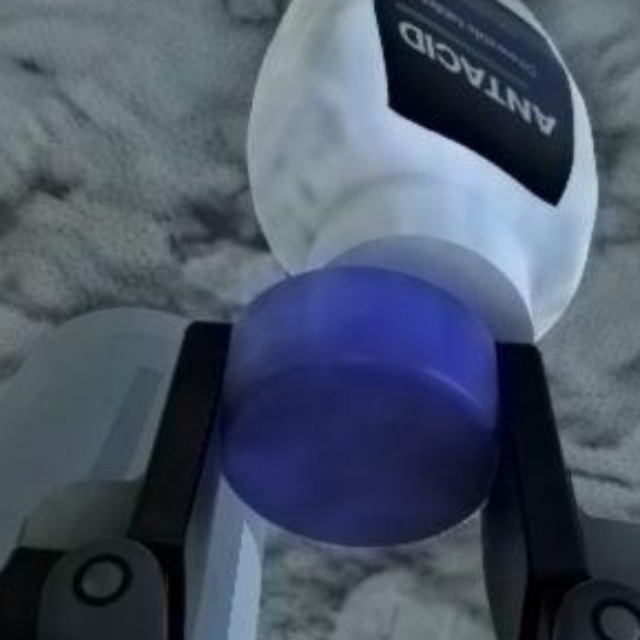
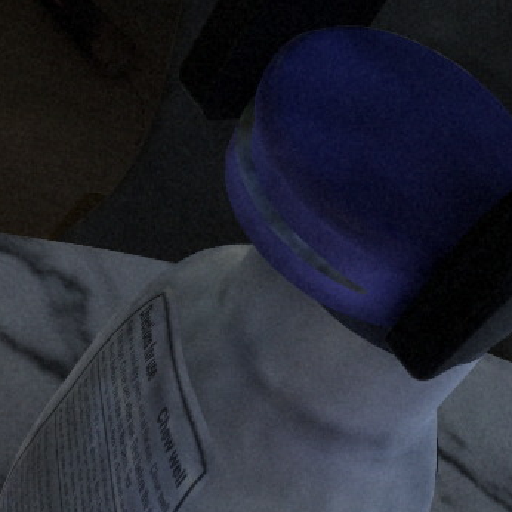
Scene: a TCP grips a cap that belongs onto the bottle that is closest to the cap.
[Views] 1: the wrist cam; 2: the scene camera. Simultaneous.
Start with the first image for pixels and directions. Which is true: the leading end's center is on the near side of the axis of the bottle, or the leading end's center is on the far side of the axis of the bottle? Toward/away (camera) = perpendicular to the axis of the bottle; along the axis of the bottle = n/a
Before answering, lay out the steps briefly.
The first image: leading end at (361, 366), bottle at (413, 340)
The second image: leading end at (367, 207), bottle at (392, 266)
Let g be the gap along the axis, d the offset away from the first image's camera, and s the offset to the right in the first image
s ≈ -7.2 mm
In the first image it looks 4.0 mm out along the axis: 0.62 g + 0.78 d + 0.03 s = 4.0
In the second image it looks 4.2 mm out along the axis: 0.84 g - 0.5 d - 0.18 s = 4.2
Solving: g = 4.5 mm, d = 1.8 mm
Answer: Far side
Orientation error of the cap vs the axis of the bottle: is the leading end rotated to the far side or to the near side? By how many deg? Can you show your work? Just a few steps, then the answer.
If it were straight, the cap would be seen about 40° from end-on
It's seen about 50° from end-on
Its back end leans 50 - 40 = 10° to the far side, so its leading end points to the near side
Answer: Near side, 10°
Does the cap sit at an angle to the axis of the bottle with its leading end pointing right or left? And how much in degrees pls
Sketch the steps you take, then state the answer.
Leading end at (361, 366)
10 mm back along its center line: (359, 427)
If it were straight, that would be at (356, 417)
The difference has a component of 3.8 px right
At about 7.43 px/mm, that's 3.8 / 7.43 = 0.5 mm
Its back end leans asin(0.5 / 10) = 3° that way, so its leading end points left
Answer: Left, 3°
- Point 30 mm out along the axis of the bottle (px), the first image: (407, 509)
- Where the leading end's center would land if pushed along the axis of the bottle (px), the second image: (350, 230)
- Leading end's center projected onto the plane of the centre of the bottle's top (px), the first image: (363, 345)
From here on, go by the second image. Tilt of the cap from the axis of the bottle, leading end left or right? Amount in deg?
Right, 1°
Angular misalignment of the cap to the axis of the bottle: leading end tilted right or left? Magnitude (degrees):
Right, 1°
